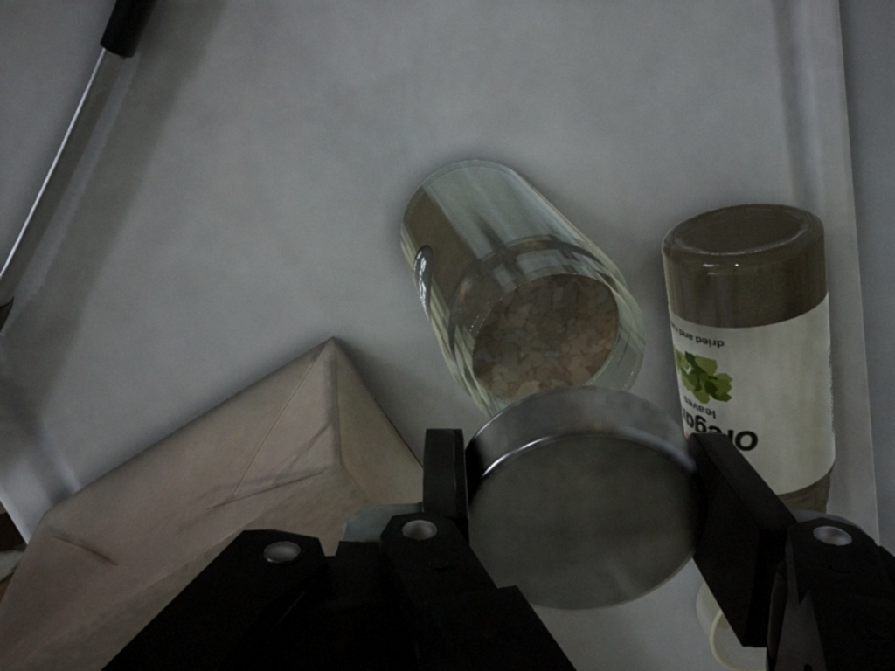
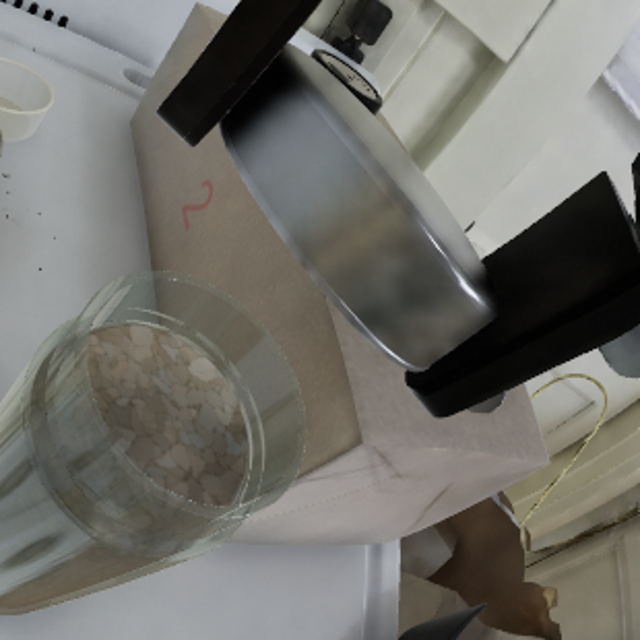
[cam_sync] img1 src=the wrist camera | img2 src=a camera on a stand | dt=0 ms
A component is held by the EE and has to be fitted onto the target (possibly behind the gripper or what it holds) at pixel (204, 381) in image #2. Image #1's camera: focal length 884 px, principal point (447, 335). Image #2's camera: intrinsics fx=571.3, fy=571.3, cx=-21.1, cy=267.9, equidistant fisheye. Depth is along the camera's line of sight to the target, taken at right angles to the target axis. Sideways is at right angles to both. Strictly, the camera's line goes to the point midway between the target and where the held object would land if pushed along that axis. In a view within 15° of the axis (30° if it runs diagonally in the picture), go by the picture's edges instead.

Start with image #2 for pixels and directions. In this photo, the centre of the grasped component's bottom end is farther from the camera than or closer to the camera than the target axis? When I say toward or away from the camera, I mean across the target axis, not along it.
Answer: Farther

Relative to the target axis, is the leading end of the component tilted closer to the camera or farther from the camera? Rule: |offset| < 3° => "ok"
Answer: Closer
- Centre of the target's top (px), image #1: (556, 355)
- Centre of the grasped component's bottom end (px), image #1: (573, 480)
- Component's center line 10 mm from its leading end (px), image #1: (581, 517)
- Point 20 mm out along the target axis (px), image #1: (586, 399)
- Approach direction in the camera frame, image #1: [-0.17, -0.39, 0.91]
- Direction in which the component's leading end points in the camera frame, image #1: [-0.02, -0.52, 0.85]
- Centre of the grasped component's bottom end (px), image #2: (335, 227)
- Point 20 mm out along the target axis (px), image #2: (297, 295)
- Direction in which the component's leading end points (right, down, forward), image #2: [-0.46, 0.59, 0.67]
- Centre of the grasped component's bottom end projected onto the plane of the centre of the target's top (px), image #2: (245, 321)
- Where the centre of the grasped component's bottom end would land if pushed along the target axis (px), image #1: (542, 424)

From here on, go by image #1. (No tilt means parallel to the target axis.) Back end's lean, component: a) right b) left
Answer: b

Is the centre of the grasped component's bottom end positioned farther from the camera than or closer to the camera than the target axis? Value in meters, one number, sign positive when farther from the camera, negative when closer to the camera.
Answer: 0.013
